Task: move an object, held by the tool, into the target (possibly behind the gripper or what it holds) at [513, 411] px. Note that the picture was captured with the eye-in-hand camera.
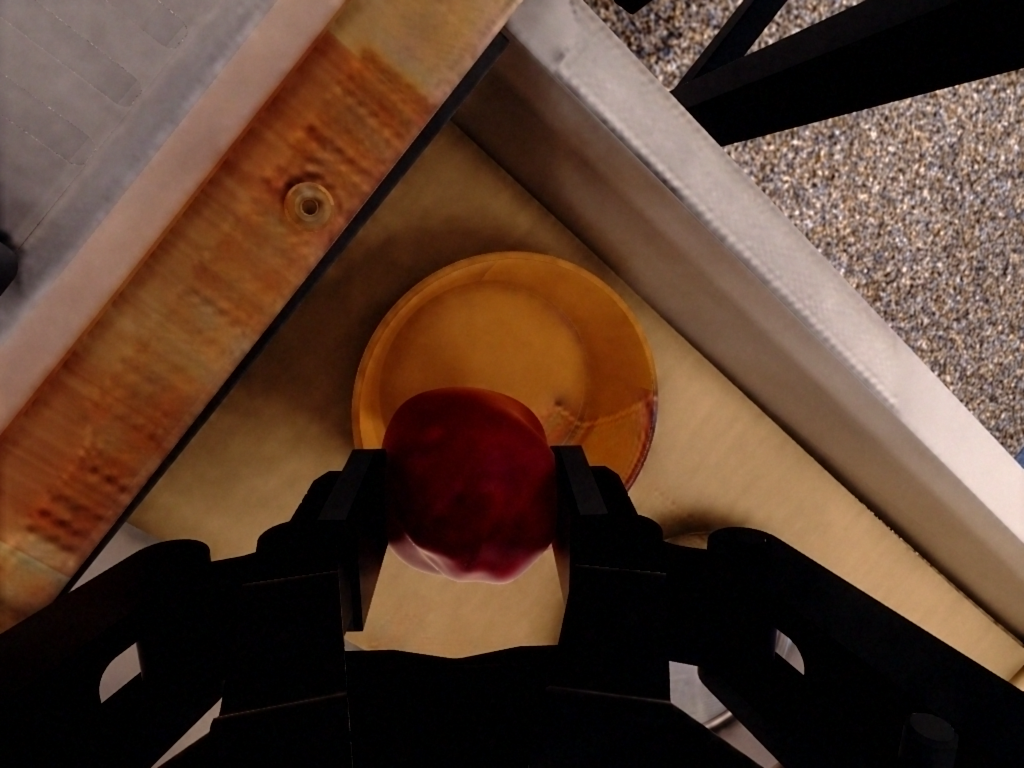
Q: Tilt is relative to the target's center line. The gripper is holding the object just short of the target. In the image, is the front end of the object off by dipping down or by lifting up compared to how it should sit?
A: up
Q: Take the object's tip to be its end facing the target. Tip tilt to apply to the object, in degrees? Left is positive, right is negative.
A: +4.4°
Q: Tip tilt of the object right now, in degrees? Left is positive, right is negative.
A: -4.4°
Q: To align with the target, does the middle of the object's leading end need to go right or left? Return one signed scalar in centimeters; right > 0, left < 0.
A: +1.5
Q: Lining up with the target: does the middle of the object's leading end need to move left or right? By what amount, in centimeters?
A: Right, 1.5 cm
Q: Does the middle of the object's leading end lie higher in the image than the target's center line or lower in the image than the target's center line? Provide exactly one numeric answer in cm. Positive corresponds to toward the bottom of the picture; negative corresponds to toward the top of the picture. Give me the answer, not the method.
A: +1.0
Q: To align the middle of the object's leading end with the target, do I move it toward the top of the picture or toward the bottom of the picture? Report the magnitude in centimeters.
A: Up, 1.0 cm
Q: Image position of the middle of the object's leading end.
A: (463, 462)
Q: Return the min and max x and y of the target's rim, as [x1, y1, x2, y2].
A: [361, 259, 650, 550]
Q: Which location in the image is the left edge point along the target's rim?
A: (359, 420)
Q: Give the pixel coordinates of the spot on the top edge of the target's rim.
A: (513, 258)
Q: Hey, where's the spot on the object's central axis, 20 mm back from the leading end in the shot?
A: (473, 493)
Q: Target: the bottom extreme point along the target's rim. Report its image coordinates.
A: (513, 552)
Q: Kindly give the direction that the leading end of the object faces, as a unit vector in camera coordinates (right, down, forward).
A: [-0.18, -0.24, 0.96]
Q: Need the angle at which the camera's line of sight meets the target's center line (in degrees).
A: 19.7 degrees
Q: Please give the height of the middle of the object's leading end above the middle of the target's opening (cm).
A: 0.8 cm
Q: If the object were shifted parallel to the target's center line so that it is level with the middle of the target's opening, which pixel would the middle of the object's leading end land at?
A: (458, 453)
